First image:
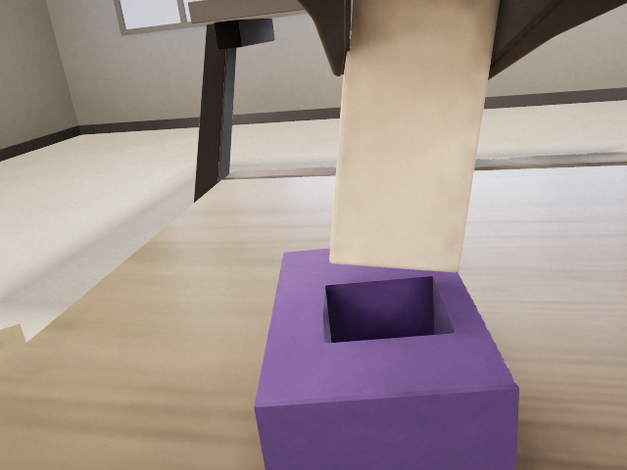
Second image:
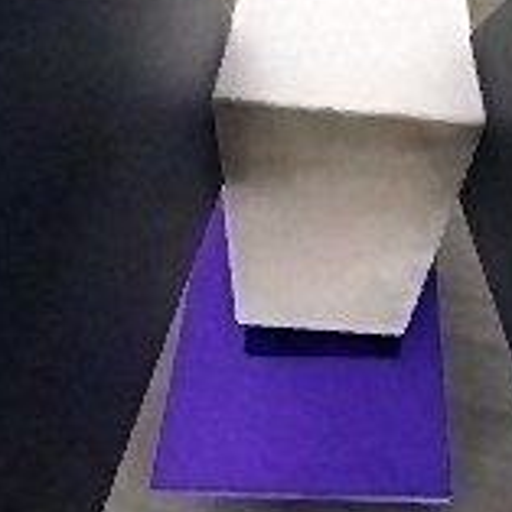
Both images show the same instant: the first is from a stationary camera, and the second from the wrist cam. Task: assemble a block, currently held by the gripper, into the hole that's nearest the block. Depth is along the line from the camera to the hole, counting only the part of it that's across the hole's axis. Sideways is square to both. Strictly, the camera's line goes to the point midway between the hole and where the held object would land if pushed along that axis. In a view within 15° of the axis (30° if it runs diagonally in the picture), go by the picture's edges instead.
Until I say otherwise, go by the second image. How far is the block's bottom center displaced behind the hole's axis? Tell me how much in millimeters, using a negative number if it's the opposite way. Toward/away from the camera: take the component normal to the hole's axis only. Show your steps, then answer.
The second image: bottom at (326, 250), hole at (324, 275)
The first image: bottom at (388, 253), hole at (382, 306)
Let g be the gap along the axis, d the offset away from the second image's camera, and s the offset to the right in the second image
s ≈ 2.1 mm
In the second image it looks 3.7 mm out along the axis: 0.31 g + 0.95 d - 0.02 s = 3.7
In the first image it looks 13.2 mm out along the axis: 0.87 g + 0.43 d + 0.23 s = 13.2
Solving: g = 15.1 mm, d = -1.0 mm
=> -1.0
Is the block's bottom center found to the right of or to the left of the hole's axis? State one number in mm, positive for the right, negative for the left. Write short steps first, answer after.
Bottom at (326, 250), hole at (324, 275)
Gap along the axis ≈ 15.1 mm
Pushed straight in, it lands at (335, 275)
Its miss has a component of 10.4 px to the right
Scale that way ≈ 4.85 px/mm
Offset = 10.4 / 4.85 = 2.1 mm
=> 2.1
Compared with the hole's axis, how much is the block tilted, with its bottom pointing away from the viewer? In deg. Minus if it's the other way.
-1
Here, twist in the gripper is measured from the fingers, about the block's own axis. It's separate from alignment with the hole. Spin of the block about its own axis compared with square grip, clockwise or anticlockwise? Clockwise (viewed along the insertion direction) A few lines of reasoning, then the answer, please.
Across its bottom, its midline runs from (250, 244) to (402, 257)
Square in the fingers, that would run from (249, 246) to (402, 255)
So it's rolled about 2° clockwise
=> Clockwise
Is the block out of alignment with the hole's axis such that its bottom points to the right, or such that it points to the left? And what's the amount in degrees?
13° left
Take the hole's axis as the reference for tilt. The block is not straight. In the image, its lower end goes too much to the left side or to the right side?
left
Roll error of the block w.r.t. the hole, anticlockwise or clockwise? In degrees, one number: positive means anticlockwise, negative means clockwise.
-1
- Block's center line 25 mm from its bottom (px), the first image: (401, 152)
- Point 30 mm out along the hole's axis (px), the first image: (375, 197)
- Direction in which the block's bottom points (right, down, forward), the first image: [-0.09, 0.96, 0.26]
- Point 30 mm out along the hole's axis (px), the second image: (302, 221)
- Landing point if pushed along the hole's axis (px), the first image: (391, 305)
